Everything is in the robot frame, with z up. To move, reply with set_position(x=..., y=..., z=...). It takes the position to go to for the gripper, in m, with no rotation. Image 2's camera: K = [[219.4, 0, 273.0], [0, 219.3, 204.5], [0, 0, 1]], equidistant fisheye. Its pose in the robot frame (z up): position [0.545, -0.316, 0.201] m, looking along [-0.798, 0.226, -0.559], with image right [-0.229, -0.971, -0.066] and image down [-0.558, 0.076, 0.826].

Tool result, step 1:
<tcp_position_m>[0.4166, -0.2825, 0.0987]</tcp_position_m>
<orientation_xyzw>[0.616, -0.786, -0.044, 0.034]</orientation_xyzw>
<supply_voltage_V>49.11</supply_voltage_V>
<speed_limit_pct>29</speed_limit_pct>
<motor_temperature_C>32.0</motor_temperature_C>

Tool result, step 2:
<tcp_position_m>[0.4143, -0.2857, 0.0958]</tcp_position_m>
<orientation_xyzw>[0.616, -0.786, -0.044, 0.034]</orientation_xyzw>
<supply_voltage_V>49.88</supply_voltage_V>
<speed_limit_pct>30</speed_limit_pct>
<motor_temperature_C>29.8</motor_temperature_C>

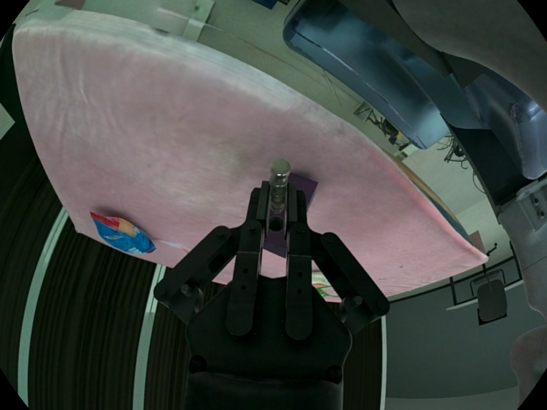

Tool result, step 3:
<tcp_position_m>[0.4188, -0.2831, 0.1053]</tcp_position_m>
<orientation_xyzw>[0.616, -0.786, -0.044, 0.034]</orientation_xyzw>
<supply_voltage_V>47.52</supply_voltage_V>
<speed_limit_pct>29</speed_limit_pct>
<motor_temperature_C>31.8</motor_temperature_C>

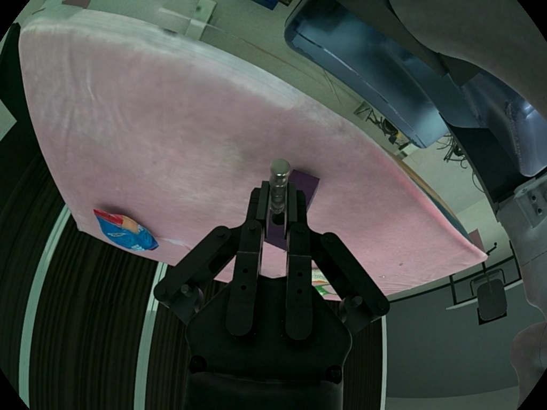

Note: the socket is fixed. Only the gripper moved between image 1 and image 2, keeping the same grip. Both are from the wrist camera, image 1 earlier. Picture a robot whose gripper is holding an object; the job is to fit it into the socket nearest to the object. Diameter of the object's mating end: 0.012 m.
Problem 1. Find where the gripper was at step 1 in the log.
[0.4166, -0.2825, 0.0987]

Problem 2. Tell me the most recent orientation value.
[0.616, -0.786, -0.044, 0.034]

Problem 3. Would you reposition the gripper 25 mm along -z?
set_position(x=0.4188, y=-0.2831, z=0.0803)
